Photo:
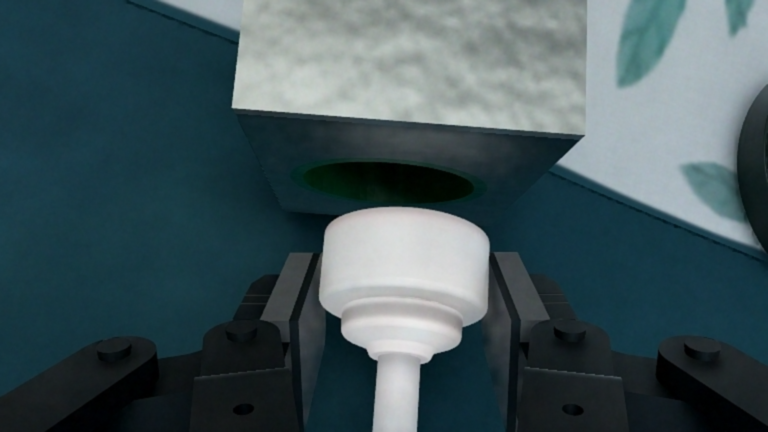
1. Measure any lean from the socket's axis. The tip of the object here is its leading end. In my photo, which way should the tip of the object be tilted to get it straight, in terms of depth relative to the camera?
Toward the camera

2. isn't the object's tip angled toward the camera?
no

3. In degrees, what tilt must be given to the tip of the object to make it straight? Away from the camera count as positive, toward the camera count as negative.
-13°

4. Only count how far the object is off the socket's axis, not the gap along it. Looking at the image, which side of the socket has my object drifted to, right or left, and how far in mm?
Right, 4.7 mm

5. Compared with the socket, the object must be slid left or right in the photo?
Left
